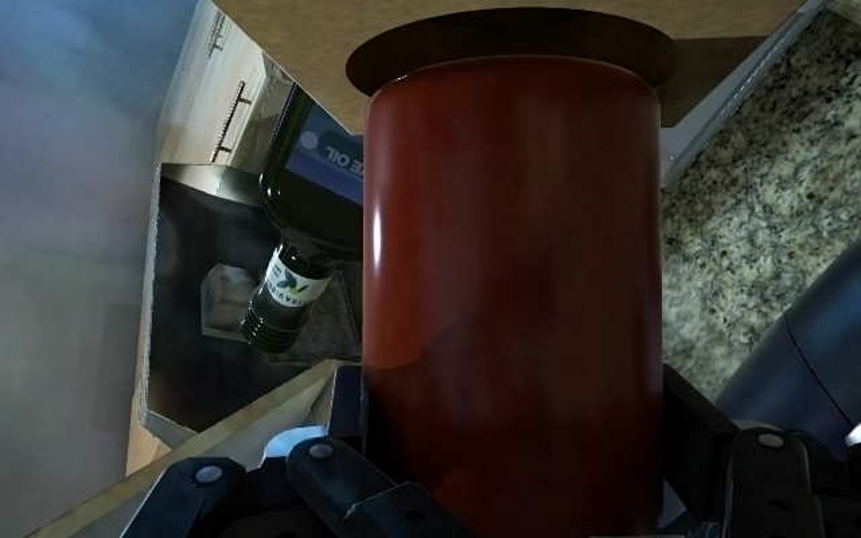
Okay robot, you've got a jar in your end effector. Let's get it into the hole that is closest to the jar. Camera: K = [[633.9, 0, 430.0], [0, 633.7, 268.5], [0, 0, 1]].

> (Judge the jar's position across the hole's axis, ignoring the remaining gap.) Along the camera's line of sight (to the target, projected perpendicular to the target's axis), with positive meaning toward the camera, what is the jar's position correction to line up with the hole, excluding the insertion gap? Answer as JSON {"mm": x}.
{"mm": 16.4}
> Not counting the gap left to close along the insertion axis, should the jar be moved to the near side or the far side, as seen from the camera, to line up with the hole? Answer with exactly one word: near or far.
near
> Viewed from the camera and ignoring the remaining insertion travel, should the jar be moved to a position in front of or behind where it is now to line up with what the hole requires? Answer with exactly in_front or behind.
in_front
